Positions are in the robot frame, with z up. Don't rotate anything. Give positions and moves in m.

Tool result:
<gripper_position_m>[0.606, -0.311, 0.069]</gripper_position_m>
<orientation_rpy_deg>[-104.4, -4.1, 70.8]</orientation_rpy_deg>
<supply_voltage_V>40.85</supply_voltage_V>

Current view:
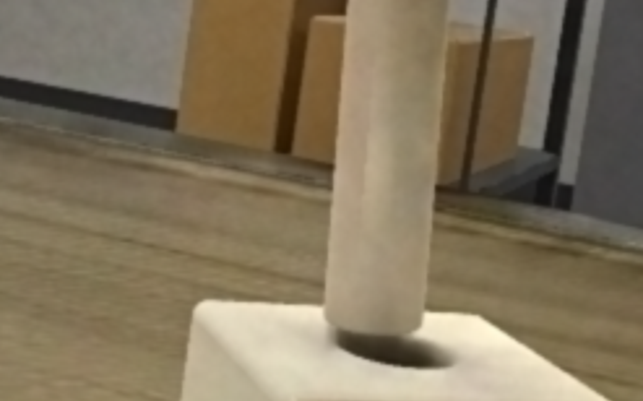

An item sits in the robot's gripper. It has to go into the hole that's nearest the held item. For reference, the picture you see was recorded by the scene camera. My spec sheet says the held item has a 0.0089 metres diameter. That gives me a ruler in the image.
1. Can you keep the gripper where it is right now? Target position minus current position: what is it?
[0.000, 0.000, 0.000]

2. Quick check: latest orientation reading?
[-104.4, -4.1, 70.8]
